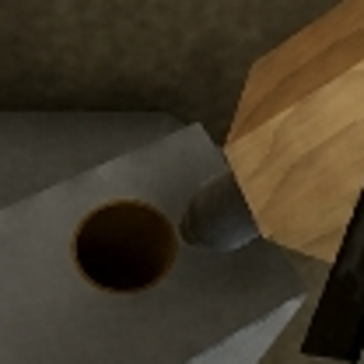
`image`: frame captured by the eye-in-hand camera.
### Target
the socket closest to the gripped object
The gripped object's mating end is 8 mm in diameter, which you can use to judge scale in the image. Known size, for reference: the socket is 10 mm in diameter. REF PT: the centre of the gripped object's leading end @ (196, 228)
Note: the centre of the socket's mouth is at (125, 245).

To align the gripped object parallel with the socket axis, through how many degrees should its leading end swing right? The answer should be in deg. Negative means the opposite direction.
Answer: 13.8
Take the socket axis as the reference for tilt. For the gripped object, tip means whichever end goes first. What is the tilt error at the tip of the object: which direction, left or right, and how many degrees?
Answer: Left, 13.8°
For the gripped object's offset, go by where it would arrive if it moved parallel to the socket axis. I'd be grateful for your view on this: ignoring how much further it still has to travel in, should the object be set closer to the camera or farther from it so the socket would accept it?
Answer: closer
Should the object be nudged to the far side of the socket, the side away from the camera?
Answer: No
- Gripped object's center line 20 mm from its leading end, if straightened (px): (255, 135)
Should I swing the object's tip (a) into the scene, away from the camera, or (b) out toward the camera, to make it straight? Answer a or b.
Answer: b
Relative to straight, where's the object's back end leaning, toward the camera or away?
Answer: It's leaning toward the camera.
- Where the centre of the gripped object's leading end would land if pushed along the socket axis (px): (190, 238)
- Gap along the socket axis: 2.4 mm
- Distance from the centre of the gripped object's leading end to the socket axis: 7.0 mm
